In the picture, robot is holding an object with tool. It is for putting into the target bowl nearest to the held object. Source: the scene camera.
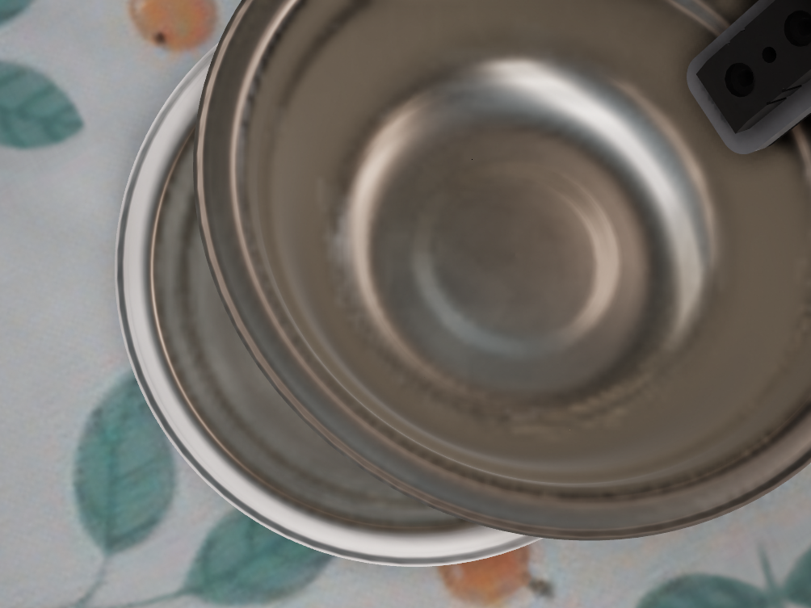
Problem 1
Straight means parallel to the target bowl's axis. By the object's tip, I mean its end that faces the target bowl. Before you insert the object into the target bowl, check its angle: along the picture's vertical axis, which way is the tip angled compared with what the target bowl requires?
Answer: Down

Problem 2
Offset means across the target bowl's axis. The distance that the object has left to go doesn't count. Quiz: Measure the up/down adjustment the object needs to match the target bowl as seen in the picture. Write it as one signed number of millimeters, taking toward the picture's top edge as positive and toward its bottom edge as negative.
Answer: +0.9 mm

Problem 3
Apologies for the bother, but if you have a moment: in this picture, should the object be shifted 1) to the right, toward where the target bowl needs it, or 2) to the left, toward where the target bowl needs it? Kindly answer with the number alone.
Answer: 2

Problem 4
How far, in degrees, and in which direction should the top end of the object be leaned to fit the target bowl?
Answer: 8.8° to the left
